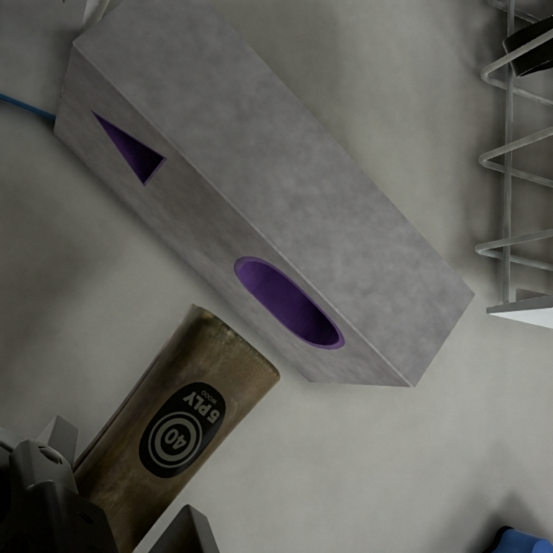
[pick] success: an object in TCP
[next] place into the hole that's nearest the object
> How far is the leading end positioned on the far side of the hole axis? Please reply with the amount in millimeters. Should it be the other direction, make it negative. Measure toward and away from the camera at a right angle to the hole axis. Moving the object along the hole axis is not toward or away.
-14.3
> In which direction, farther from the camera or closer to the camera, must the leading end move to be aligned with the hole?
farther
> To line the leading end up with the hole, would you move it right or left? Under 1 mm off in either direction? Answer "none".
right
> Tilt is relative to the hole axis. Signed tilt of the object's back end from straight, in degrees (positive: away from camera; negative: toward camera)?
+6°
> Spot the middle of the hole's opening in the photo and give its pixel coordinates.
(287, 305)
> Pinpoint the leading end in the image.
(237, 339)
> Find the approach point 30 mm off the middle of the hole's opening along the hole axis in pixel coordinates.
(230, 376)
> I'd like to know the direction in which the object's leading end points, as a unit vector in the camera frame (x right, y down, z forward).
[0.62, -0.74, 0.28]
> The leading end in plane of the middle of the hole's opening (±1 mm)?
no
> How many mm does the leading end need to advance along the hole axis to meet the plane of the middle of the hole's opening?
23.5 mm
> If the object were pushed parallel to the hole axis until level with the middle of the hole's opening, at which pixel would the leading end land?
(284, 281)
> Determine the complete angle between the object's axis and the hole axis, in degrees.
6°
